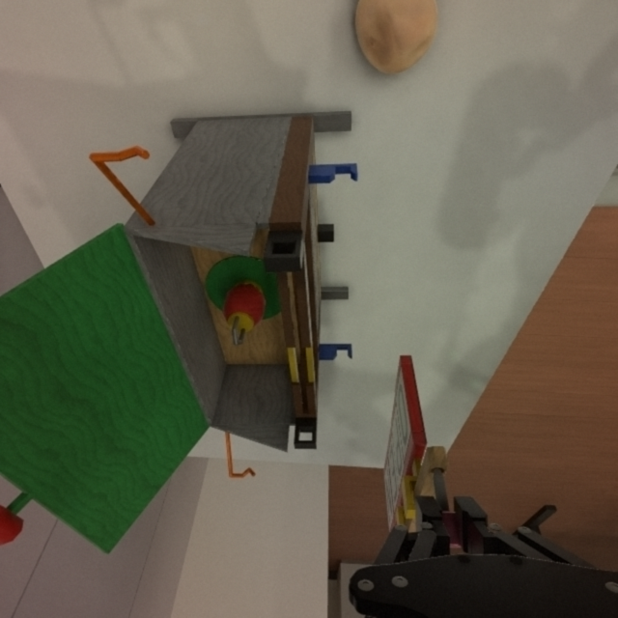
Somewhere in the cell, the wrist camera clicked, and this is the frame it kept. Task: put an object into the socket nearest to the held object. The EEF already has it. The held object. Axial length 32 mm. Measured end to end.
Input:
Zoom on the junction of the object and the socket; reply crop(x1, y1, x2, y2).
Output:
crop(390, 440, 500, 550)
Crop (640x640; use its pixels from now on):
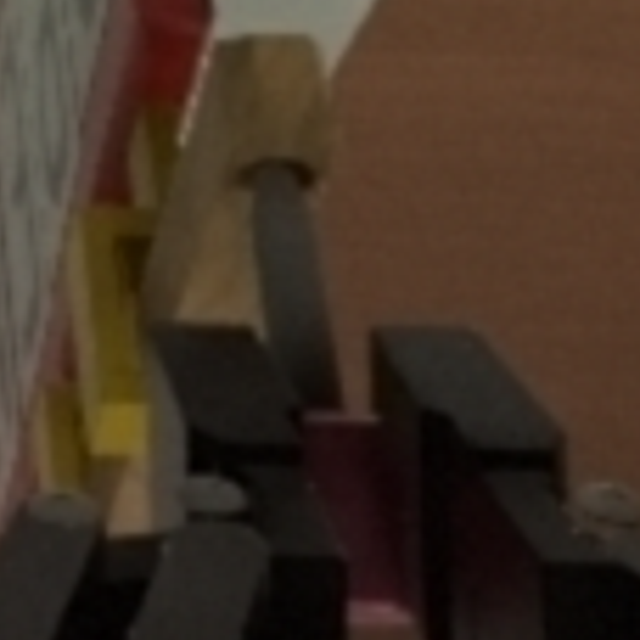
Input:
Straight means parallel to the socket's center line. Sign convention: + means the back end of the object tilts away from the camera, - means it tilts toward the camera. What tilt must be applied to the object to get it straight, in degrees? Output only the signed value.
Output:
-12.4
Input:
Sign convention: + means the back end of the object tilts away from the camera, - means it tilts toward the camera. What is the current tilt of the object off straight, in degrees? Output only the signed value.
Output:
+12.4
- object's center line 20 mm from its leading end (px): (314, 439)
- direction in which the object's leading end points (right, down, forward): [0.02, -0.83, 0.56]
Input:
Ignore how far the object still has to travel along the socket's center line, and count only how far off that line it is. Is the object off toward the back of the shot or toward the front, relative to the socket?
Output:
Toward the front
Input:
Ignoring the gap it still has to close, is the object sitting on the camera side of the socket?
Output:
Yes
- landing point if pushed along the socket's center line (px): (271, 157)
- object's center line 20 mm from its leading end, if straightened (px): (323, 424)
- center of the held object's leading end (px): (273, 166)
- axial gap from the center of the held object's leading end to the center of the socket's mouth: 1 mm
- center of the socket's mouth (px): (274, 176)
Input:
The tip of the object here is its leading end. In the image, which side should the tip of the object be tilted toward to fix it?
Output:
Left
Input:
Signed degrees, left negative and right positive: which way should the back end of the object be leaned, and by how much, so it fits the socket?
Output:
+2.5°
